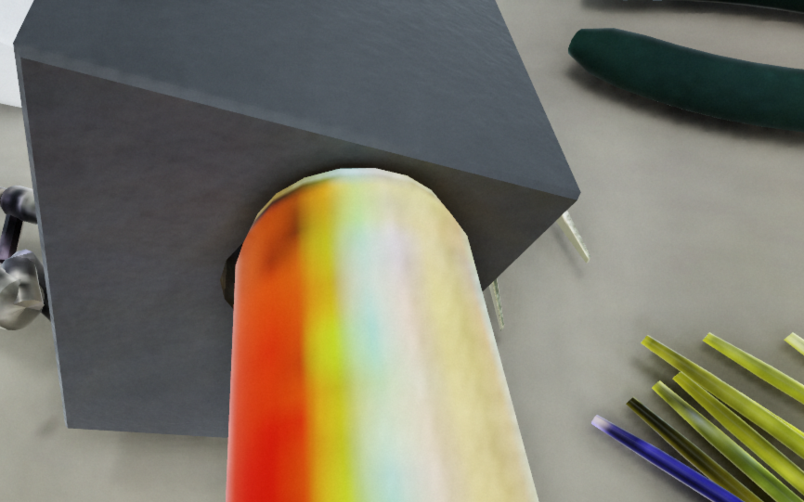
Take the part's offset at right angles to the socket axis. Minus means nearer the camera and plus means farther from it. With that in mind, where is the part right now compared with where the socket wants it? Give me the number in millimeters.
-7.2 mm
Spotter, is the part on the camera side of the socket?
Yes
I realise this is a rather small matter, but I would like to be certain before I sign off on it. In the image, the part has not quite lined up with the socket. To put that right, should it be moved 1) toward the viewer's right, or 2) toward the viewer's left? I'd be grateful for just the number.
2
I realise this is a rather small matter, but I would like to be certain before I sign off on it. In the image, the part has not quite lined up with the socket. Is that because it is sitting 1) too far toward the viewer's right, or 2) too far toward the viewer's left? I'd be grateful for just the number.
1
